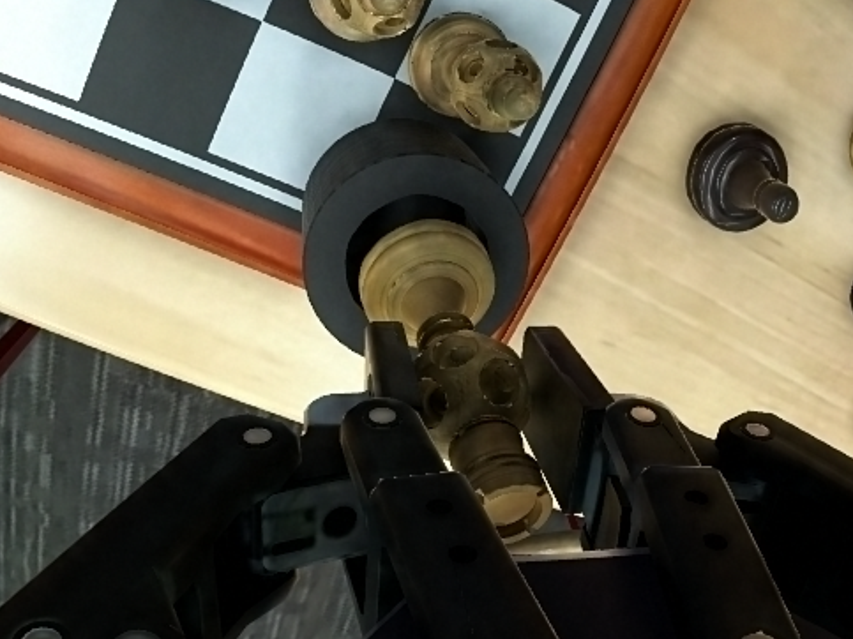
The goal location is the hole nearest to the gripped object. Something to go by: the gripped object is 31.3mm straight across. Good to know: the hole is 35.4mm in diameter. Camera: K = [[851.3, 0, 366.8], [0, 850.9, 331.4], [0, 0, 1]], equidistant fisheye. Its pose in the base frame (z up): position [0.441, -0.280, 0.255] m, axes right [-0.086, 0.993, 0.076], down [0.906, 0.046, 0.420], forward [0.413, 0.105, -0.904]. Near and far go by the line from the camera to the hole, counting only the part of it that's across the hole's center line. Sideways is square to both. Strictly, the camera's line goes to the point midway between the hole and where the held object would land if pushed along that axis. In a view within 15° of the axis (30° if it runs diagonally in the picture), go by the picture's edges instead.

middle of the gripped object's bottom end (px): (423, 274)
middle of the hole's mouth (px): (418, 265)
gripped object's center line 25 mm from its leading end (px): (447, 338)
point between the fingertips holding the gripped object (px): (459, 364)
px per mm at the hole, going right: 4.1
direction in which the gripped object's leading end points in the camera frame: [-0.15, -0.59, 0.79]
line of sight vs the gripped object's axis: 35 degrees
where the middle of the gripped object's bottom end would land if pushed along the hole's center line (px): (420, 265)
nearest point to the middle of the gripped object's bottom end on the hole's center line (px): (421, 274)
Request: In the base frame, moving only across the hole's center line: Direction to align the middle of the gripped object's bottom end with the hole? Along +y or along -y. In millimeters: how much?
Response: 0.5 mm -y
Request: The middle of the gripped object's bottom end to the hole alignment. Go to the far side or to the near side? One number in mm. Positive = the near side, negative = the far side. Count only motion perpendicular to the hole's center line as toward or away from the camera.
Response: 0.2
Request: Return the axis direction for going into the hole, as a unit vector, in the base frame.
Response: [0.00, 0.00, -1.00]
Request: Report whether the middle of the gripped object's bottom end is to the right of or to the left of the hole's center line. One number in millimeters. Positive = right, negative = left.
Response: 0.4
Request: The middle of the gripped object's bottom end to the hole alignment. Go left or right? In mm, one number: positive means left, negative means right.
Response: 0.4
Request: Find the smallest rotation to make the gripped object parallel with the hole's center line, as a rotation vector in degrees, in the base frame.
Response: [5, -11, 0]
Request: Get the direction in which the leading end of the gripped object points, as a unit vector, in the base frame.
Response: [-0.20, -0.09, -0.98]
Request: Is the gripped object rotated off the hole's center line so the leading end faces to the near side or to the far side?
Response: near side
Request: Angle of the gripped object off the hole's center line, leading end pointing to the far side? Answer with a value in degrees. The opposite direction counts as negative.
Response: -13
